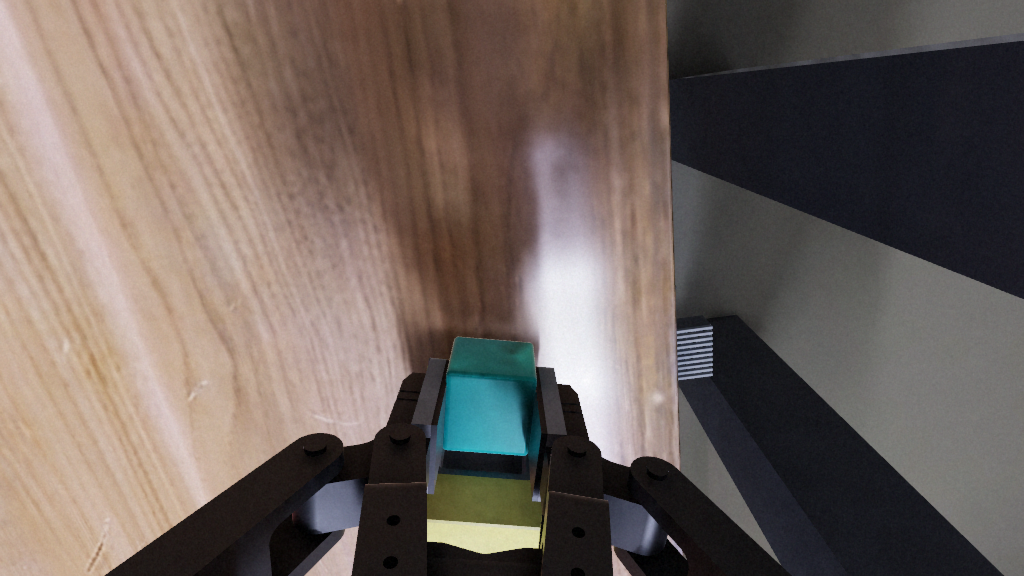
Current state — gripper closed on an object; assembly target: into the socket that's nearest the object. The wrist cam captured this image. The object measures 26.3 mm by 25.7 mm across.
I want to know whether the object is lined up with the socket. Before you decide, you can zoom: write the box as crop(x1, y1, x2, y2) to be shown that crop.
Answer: crop(370, 260, 620, 510)
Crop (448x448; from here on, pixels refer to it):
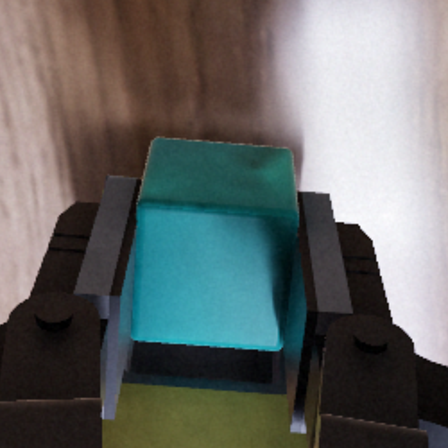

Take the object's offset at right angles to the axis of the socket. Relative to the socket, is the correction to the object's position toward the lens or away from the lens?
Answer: Away from the lens

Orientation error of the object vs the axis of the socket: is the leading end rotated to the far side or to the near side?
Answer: Near side
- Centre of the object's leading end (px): (208, 304)
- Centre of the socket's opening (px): (206, 311)
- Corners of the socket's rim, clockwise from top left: (141, 246), (281, 257), (279, 384), (122, 372)
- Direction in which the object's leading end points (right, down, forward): [-0.09, 0.94, 0.33]
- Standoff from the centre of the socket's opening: 6.6 mm
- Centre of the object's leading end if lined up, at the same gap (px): (208, 291)
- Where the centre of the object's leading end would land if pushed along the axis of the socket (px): (206, 324)
